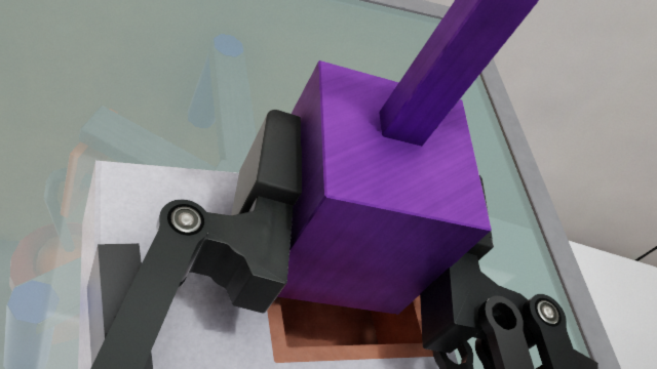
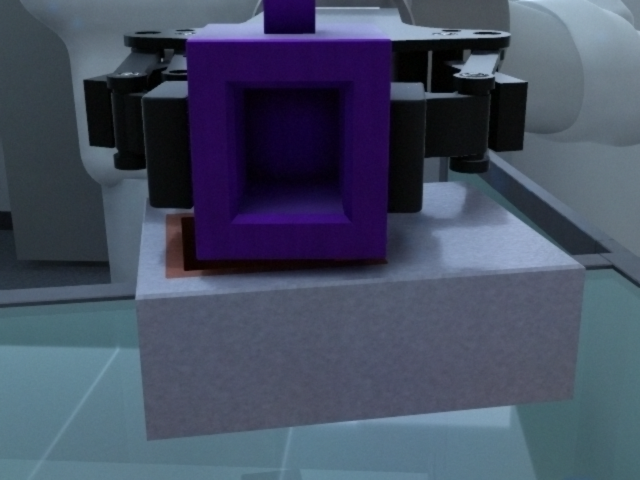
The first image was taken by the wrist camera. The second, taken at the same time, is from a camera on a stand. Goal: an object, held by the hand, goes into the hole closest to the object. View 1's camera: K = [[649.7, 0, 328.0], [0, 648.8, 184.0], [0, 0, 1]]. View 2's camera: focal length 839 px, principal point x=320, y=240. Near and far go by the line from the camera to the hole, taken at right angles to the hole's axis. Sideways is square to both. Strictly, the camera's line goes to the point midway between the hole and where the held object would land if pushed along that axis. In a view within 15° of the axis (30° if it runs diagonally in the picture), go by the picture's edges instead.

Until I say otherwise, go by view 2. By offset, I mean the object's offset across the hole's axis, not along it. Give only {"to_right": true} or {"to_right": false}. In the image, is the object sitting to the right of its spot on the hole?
{"to_right": true}
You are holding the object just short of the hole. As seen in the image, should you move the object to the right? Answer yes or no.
No
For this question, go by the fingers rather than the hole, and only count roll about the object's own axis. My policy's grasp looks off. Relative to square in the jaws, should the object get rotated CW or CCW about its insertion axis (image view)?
CW
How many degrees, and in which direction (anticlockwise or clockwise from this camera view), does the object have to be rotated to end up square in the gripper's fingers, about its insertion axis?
5°, clockwise
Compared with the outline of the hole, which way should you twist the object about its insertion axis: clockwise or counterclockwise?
Twist it counterclockwise.
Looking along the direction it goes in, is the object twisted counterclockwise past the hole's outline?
No.
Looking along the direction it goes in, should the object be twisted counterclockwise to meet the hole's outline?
Yes.
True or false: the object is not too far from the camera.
True
